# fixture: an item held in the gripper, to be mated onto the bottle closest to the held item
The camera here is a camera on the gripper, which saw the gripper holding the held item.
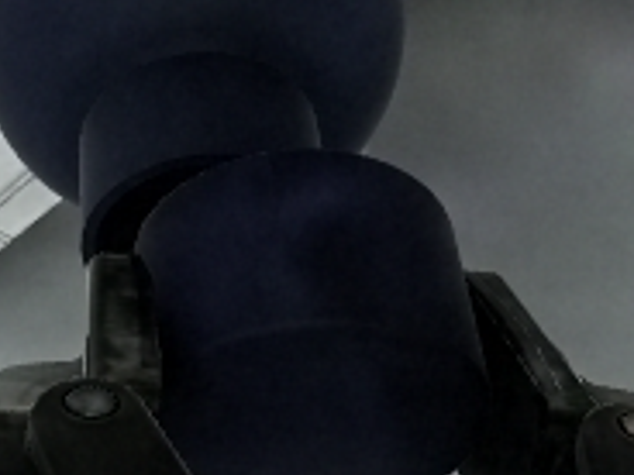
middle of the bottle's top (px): (208, 246)
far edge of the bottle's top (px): (221, 325)
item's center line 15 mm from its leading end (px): (301, 347)
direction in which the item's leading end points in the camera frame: [0.02, -0.72, 0.69]
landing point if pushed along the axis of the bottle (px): (283, 210)
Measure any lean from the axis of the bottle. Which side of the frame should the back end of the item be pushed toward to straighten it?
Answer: Right
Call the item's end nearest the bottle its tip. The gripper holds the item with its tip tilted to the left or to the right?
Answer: The tip is tilted to the right.
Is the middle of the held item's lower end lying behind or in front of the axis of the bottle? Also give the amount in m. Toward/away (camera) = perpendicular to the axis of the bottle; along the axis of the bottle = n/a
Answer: 0.0056 m in front
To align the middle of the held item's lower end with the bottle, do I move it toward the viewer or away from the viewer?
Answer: away
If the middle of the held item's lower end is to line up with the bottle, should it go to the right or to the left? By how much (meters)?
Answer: 0.0110 m left
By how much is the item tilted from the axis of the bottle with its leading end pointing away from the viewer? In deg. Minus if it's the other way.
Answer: -1
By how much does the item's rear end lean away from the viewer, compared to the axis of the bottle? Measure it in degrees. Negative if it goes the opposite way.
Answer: +1
